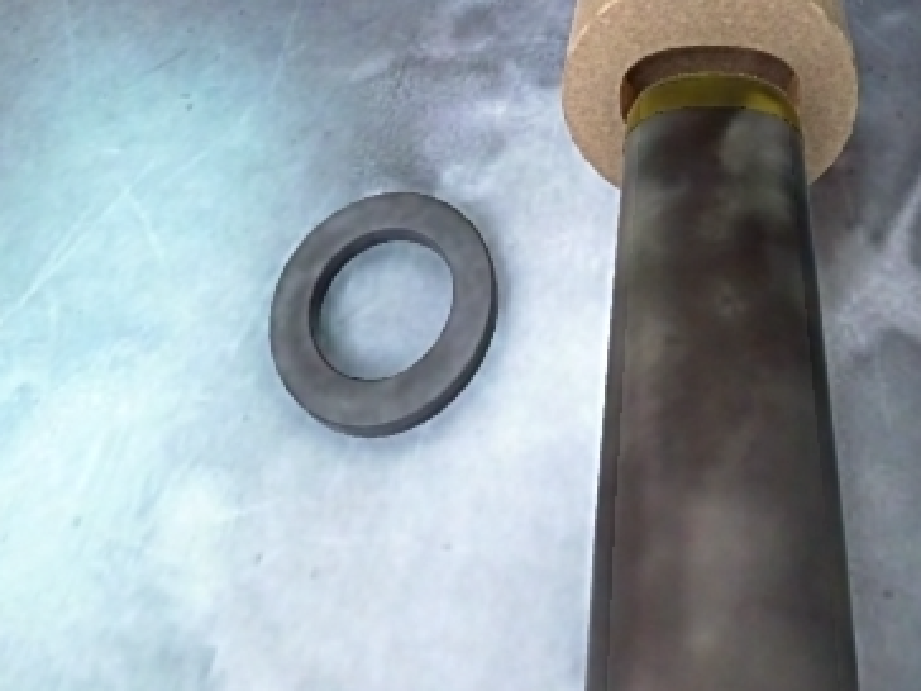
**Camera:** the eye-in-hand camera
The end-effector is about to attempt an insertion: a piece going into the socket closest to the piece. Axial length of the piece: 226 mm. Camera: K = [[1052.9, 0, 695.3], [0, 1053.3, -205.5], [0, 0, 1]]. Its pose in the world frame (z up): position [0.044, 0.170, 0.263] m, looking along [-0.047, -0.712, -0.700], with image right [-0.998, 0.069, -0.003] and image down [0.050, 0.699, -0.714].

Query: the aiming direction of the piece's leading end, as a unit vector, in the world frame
[-0.06, -0.92, -0.38]
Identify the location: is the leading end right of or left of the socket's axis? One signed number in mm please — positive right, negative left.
+0.3
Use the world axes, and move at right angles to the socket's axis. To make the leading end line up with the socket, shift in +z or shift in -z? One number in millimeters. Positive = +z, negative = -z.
+2.4
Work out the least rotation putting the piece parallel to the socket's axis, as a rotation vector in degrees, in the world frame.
[0, 0, 0]
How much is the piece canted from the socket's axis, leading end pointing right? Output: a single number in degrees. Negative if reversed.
0
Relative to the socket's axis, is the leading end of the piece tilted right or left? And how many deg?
0°
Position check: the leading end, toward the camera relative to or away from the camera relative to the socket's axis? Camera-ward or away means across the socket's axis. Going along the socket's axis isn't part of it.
Away
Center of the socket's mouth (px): (710, 100)
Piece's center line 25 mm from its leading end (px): (715, 220)
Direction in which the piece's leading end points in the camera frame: [0.00, -0.38, 0.93]
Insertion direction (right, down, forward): [0.00, -0.37, 0.93]
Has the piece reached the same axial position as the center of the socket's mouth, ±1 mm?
Yes
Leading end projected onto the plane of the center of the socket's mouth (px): (712, 112)
